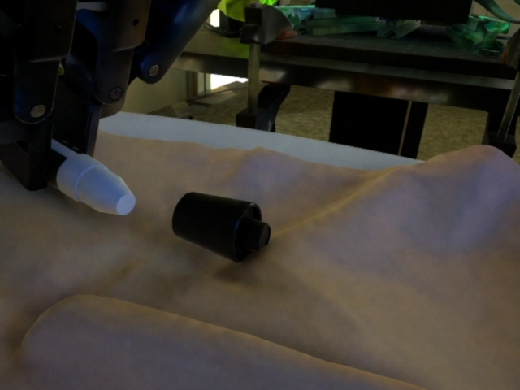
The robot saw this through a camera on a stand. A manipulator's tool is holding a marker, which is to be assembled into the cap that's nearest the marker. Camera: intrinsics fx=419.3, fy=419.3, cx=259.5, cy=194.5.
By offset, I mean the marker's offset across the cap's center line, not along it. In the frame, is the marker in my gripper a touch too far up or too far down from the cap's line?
down
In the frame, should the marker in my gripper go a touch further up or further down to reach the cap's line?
up
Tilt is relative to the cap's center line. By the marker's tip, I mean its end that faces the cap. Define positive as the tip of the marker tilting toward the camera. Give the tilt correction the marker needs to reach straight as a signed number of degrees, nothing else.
-5
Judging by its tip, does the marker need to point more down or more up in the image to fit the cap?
up
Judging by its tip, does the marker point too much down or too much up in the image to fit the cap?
down
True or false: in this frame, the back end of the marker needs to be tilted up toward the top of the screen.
False
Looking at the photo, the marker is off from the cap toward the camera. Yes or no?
Yes
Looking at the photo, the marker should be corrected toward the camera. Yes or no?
No
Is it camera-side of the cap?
Yes.
